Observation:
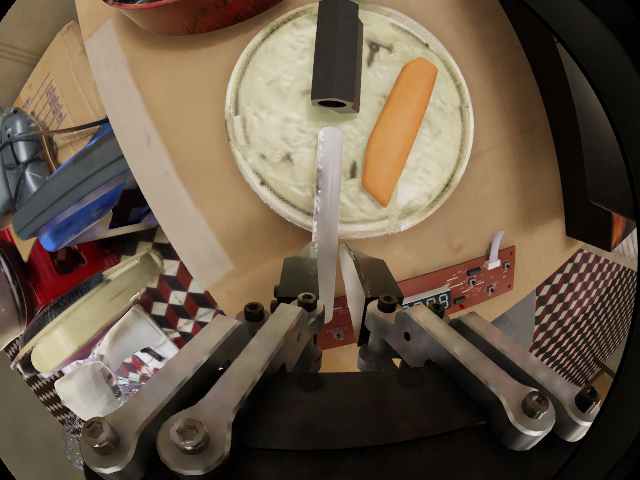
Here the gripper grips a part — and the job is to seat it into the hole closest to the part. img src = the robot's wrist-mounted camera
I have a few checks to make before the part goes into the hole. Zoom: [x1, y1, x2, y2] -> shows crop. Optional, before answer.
[270, 50, 430, 210]
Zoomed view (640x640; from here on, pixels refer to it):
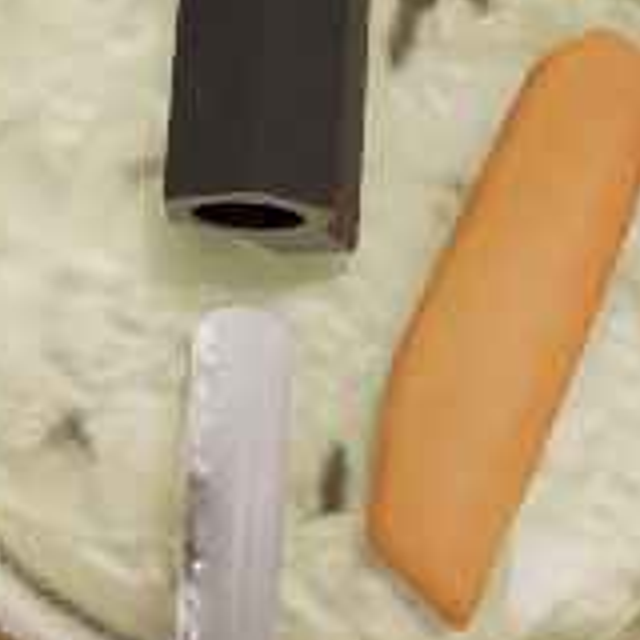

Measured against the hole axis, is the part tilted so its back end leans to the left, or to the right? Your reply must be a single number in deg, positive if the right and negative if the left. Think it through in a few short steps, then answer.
Leading end at x=245, y=320
30 mm back along its center line: x=232, y=544
If it were straight, that would be at x=229, y=546
The difference has a component of 2.9 px to the right
At about 7.8 px/mm, that's 2.9 / 7.8 = 0.4 mm
Its back end leans asin(0.4 / 30) = 1° that way, so its leading end points to the left
=> 1

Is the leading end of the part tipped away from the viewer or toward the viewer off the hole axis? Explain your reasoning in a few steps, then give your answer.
If it were straight, the part would be seen about 81° from end-on
It's seen about 70° from end-on
Its back end leans 81 - 70 = 11° toward the viewer, so its leading end points away from the viewer
=> away

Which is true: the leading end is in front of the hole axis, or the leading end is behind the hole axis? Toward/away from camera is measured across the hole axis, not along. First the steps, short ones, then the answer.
Leading end at x=245, y=320, hole at x=247, y=216
Gap along the axis ≈ 12.7 mm
Pushed straight in, it lands at x=251, y=227
Its miss has a component of 10.6 px away from the viewer
Scale that way ≈ 1.83 px/mm
Offset = 10.6 / 1.83 = 5.8 mm
=> behind
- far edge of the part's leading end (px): x=244, y=335
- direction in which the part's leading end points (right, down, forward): [0.06, -1.00, -0.06]
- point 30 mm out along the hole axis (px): x=231, y=448
